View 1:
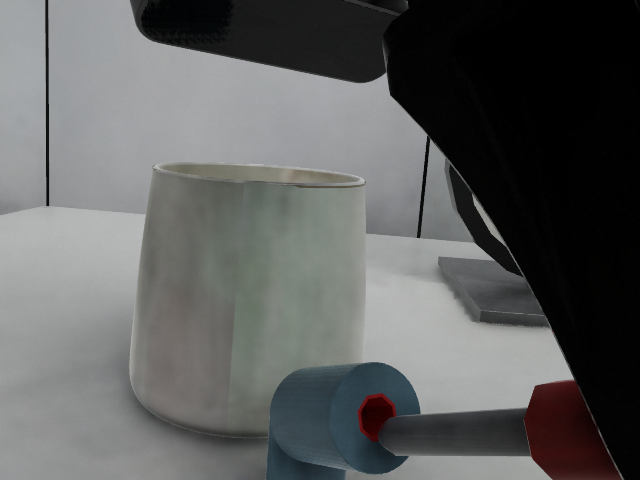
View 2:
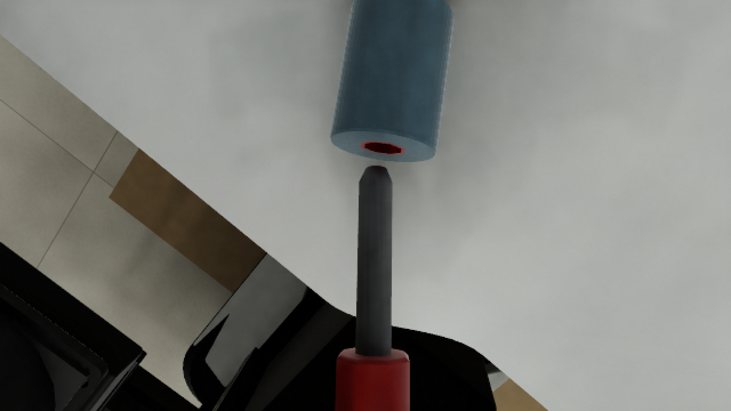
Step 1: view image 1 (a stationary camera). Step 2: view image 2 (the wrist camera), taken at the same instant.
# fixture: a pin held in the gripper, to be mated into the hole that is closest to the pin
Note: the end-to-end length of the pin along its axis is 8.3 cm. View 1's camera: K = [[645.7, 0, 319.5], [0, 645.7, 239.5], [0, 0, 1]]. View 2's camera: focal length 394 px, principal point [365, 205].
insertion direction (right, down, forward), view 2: [0.15, -0.98, 0.11]
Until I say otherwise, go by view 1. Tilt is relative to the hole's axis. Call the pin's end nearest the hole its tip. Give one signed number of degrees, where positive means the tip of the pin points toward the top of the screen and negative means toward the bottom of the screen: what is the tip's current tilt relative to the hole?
-4.4
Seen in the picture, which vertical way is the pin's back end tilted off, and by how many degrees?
Up, 4.4°
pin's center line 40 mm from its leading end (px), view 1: [535, 431]
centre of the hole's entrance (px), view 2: [382, 148]
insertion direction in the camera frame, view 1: [-0.48, 0.21, 0.86]
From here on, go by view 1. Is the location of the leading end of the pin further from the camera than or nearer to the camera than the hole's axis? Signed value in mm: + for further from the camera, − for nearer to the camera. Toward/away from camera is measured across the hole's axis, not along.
-0.2
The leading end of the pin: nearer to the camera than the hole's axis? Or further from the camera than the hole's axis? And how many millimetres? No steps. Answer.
nearer, 0.2 mm
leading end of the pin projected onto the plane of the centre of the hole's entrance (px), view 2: [378, 151]
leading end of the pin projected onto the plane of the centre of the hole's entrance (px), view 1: [376, 434]
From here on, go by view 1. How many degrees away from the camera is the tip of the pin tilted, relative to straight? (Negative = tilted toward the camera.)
-6.9°
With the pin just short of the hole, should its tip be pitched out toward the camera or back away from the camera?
Back away from the camera
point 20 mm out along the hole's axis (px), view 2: [370, 232]
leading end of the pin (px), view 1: [386, 435]
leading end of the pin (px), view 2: [376, 167]
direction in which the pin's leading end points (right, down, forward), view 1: [-0.58, 0.25, 0.77]
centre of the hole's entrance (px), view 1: [377, 417]
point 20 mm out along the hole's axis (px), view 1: [431, 420]
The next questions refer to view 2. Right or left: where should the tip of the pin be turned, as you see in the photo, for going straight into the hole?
right
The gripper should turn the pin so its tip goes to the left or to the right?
So the tip goes to the right.
